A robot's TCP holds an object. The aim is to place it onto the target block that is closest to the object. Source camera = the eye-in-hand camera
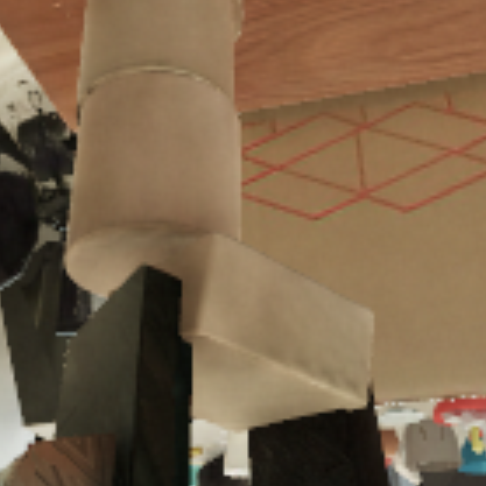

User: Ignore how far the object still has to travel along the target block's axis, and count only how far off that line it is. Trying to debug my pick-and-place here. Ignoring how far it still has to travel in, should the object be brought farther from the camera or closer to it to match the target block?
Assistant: Farther
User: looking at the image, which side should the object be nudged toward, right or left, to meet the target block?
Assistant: left
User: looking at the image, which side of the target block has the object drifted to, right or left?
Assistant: right
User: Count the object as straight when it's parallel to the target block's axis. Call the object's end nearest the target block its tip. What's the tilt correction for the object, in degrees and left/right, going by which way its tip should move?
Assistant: 10° left
